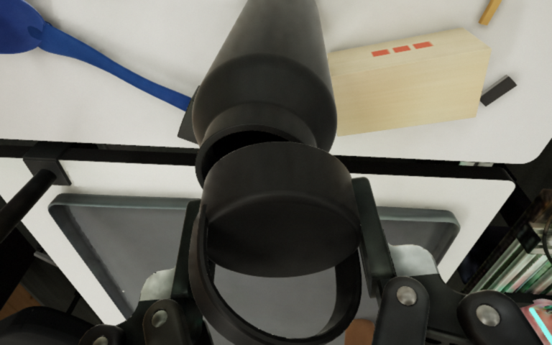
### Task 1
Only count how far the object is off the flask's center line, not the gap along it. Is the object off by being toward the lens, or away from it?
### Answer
Away from the lens, 1.8 mm.
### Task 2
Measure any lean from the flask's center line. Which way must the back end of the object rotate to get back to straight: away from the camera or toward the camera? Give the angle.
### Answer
Toward the camera, 8°
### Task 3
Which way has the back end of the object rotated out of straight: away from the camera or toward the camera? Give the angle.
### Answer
Away from the camera, 8°
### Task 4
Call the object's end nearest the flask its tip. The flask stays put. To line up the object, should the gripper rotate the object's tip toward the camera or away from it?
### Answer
Rotate the tip 8° away from the camera.
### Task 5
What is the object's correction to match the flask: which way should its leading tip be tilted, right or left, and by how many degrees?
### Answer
Right, 4 degrees
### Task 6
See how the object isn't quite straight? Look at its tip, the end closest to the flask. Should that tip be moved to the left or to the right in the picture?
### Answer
Right
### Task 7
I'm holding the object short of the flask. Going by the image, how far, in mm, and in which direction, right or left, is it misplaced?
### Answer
9.8 mm, right
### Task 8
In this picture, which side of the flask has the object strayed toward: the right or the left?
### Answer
It has strayed toward the right.
